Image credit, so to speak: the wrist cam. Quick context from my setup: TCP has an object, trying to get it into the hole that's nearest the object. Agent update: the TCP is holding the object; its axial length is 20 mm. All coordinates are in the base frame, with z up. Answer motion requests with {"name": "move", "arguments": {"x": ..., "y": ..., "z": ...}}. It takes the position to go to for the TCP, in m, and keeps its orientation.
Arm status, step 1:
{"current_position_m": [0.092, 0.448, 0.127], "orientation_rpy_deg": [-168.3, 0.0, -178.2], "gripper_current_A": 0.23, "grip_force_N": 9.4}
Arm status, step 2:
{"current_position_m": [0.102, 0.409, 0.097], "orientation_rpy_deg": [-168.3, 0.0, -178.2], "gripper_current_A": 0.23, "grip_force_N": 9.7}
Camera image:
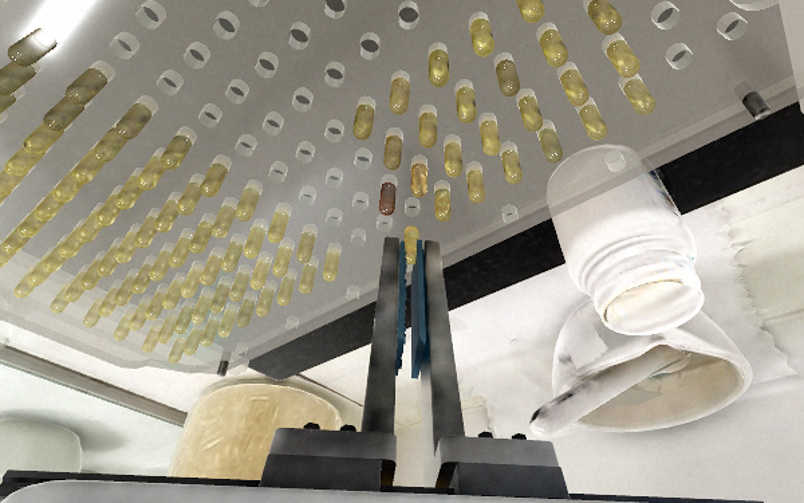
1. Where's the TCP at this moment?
[0.102, 0.409, 0.097]

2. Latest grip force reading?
9.7 N

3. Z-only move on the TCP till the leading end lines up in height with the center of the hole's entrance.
{"name": "move", "arguments": {"x": 0.102, "y": 0.409, "z": 0.092}}

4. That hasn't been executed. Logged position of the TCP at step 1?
[0.092, 0.448, 0.127]

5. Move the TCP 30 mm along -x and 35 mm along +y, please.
{"name": "move", "arguments": {"x": 0.072, "y": 0.444, "z": 0.097}}
